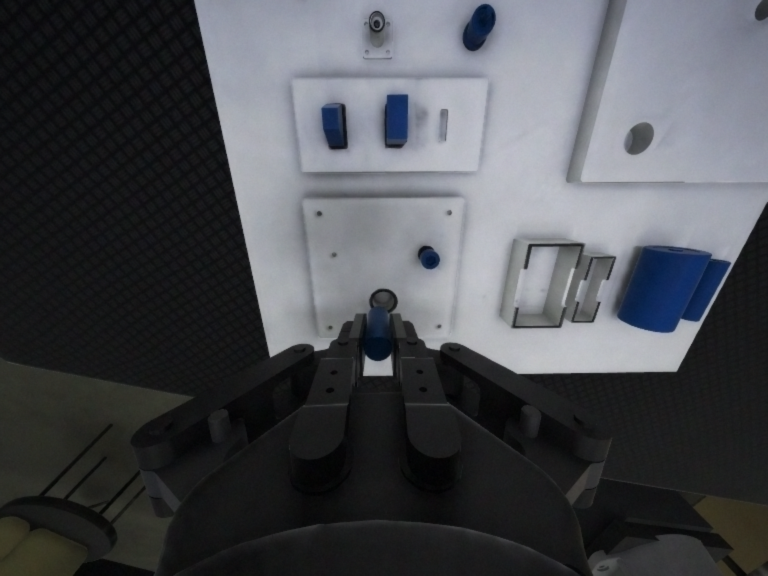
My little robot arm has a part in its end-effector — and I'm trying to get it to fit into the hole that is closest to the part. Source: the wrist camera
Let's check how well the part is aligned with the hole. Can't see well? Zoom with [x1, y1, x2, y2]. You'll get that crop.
[340, 270, 450, 380]
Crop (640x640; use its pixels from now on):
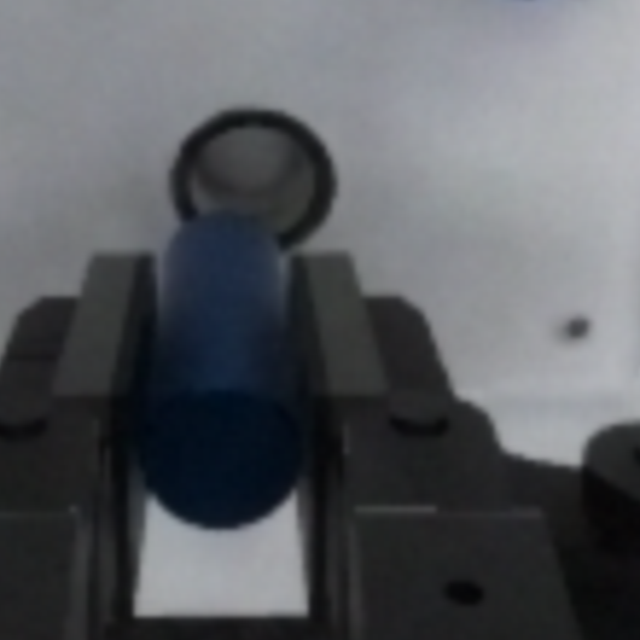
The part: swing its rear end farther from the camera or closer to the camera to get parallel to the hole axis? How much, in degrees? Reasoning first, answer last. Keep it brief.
If it were straight, the part would be seen about 28° from end-on
It's seen about 22° from end-on
Its rear end leans 28 - 22 = 6° closer to the camera, so its leading end points farther from the camera
So: farther, 6°
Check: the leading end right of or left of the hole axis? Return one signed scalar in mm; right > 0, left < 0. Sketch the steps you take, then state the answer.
Leading end at (222, 267), hole at (252, 184)
Gap along the axis ≈ 13.8 mm
Pushed straight in, it lands at (223, 220)
Its miss has a component of 28.8 px left
Scale that way ≈ 7.31 px/mm
Offset = 28.8 / 7.31 = 3.9 mm
So: -3.9
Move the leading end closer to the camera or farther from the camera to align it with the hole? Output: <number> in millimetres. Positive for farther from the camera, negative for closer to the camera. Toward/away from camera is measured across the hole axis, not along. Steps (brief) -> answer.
Leading end at (222, 267), hole at (252, 184)
Gap along the axis ≈ 13.8 mm
Pushed straight in, it lands at (223, 220)
Its miss has a component of 35.6 px farther from the camera
Scale that way ≈ 6.63 px/mm
Offset = 35.6 / 6.63 = 5.4 mm
So: -5.4
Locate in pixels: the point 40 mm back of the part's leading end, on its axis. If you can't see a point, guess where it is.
(221, 414)
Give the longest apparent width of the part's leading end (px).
121 px
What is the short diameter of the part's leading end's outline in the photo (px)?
113 px
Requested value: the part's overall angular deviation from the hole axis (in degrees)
6°
